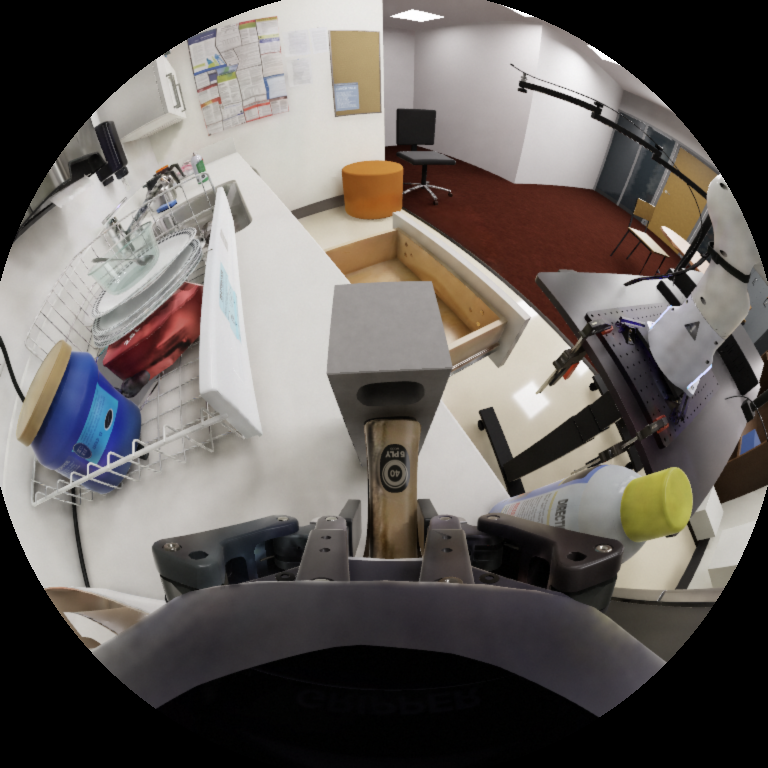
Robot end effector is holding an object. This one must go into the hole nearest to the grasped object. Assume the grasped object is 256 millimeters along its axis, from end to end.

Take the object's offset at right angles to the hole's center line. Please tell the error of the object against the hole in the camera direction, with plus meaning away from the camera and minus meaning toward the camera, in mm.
-11.1 mm
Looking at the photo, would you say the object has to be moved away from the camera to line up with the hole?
Yes
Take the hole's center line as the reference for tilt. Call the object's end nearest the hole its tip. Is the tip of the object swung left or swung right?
It's swung right.
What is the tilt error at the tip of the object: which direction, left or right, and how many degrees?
Right, 4°
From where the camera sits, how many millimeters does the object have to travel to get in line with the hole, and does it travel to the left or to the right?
1.5 mm, to the left
